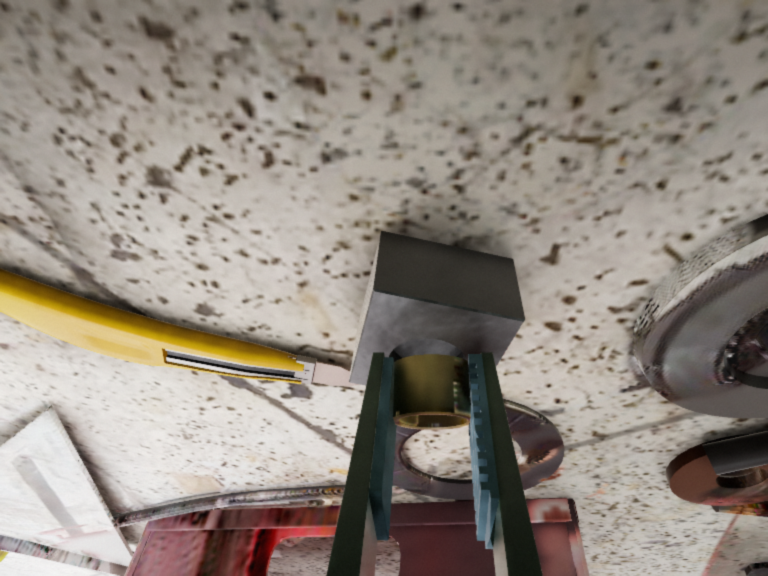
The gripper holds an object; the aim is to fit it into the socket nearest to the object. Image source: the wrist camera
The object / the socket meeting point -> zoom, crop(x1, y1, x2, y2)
crop(350, 250, 570, 470)
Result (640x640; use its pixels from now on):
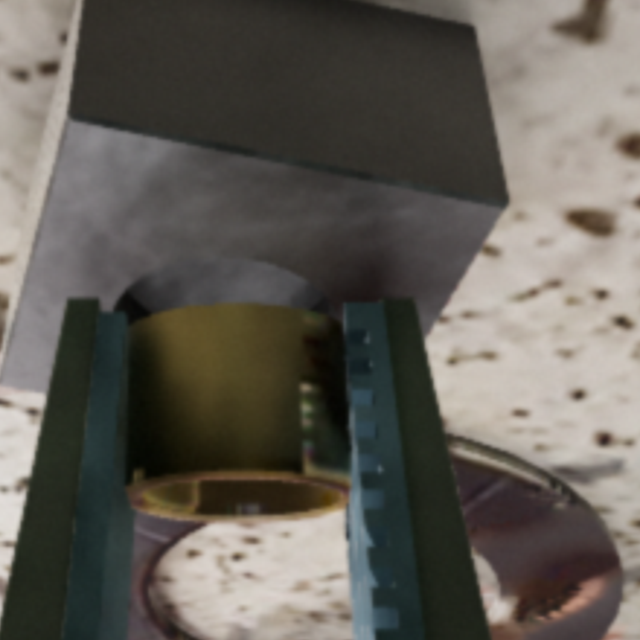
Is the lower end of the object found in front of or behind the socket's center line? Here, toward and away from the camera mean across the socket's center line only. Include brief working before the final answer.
Leading end at (238, 342), socket at (224, 331)
Gap along the axis ≈ 8.8 mm
Pushed straight in, it lands at (238, 281)
Its miss has a component of 50.4 px toward the viewer
Scale that way ≈ 5.41 px/mm
Offset = 50.4 / 5.41 = 9.3 mm
Answer: In front
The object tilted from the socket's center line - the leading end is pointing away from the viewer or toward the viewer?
Toward
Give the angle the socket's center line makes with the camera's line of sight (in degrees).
52 degrees
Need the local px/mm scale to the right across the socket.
8.3
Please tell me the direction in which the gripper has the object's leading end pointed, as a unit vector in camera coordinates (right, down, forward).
[0.03, -0.88, 0.47]
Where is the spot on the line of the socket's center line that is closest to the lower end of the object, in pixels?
(224, 391)
